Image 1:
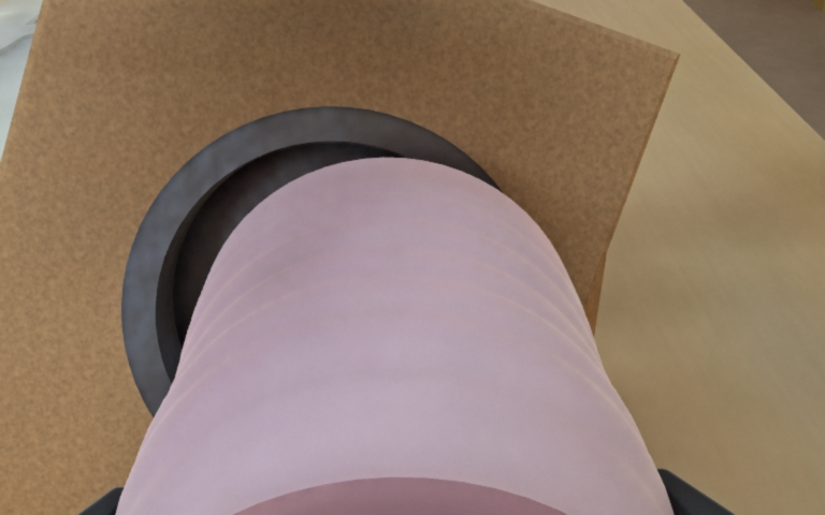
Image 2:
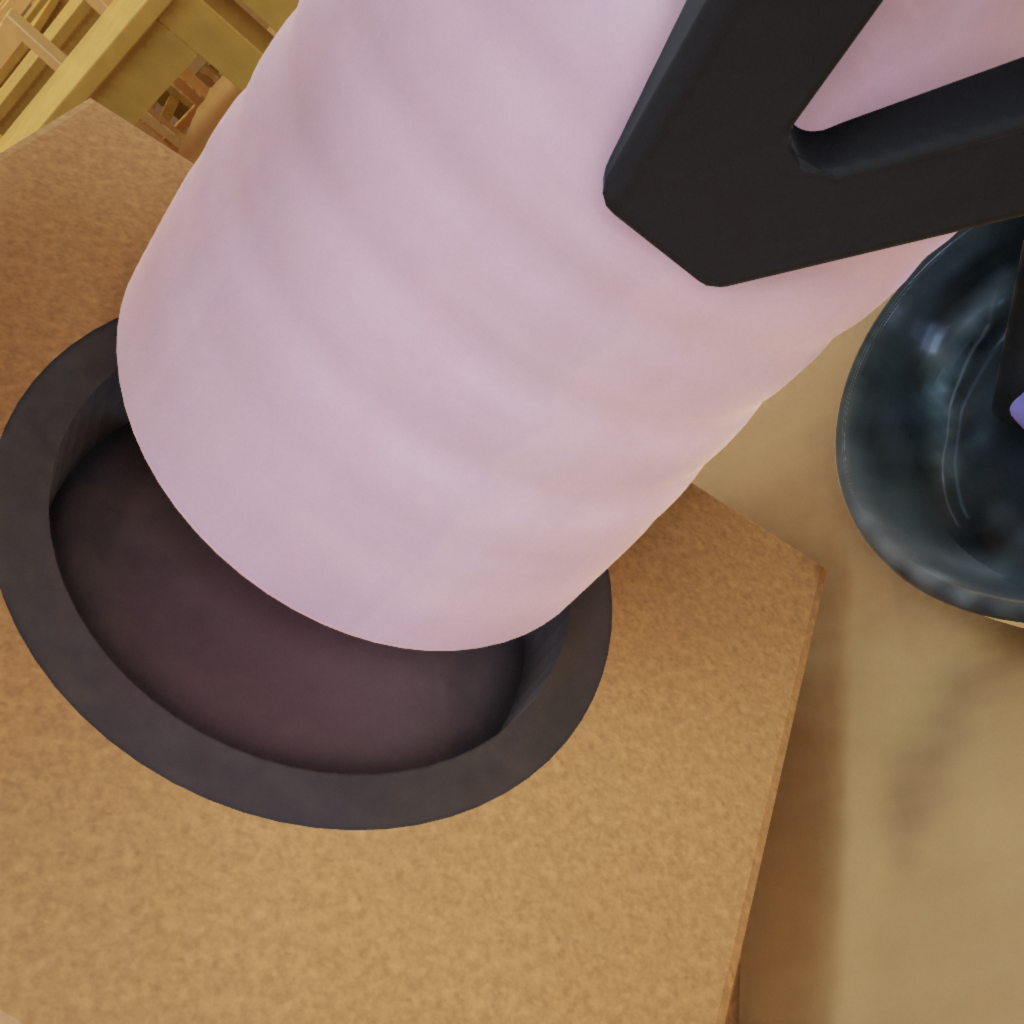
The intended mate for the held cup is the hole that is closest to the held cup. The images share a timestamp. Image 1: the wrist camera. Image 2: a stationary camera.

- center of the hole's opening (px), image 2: (333, 523)
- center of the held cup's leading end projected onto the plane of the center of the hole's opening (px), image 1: (387, 324)
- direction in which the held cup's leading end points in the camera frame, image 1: [-0.01, -0.30, 0.95]
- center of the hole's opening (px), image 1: (334, 318)
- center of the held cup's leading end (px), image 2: (386, 408)

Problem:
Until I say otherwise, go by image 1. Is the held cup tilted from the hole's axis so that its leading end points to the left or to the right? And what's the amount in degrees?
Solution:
right, 2°

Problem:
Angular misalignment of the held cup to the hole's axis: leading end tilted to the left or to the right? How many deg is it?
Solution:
right, 2°
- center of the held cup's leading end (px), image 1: (388, 342)

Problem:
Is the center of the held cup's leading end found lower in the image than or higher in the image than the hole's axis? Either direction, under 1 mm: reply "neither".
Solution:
lower

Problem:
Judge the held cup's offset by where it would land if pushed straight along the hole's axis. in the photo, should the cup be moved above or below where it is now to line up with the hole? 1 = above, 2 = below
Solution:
1
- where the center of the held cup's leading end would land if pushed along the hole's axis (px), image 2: (355, 467)
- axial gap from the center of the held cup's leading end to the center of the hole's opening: 14.6 mm

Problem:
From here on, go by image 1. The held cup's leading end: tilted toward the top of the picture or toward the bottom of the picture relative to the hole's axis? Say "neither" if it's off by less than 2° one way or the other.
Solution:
up
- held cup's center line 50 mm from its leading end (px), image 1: (383, 470)
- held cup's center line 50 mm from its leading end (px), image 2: (580, 166)
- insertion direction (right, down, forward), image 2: [-0.41, 0.57, 0.72]

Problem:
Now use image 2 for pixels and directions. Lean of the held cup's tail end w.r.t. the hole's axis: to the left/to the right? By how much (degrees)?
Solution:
right, 8°
